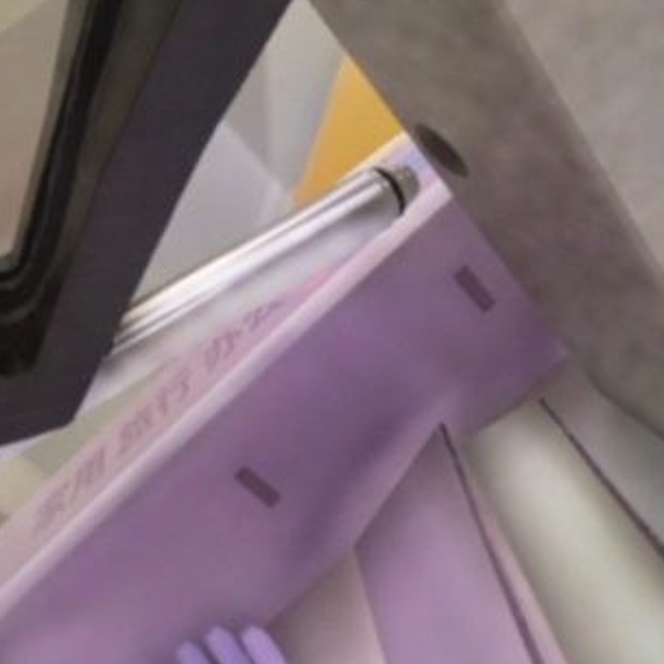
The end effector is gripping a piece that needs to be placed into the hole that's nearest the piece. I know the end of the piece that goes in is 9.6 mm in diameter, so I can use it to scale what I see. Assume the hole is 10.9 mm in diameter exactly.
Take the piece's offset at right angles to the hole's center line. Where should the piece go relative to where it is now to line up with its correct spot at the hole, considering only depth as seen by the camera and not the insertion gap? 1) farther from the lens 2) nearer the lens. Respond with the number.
2

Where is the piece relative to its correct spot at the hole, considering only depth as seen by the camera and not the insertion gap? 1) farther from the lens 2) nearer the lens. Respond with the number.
1

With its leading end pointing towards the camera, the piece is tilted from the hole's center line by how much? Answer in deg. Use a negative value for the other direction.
-18

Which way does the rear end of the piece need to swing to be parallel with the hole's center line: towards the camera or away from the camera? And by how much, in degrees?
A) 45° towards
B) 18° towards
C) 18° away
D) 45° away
C
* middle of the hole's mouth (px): (441, 151)
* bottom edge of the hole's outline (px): (467, 178)
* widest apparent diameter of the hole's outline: 75 px
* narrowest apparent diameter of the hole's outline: 20 px
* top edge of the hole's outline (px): (414, 124)
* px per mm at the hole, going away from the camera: 1.9
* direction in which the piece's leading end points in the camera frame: [0.85, -0.49, 0.21]
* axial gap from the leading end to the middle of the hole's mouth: 0.5 cm
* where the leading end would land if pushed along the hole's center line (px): (438, 153)
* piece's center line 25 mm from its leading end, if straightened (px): (290, 287)
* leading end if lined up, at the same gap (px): (414, 175)
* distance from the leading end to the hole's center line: 0.2 cm
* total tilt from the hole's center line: 21°
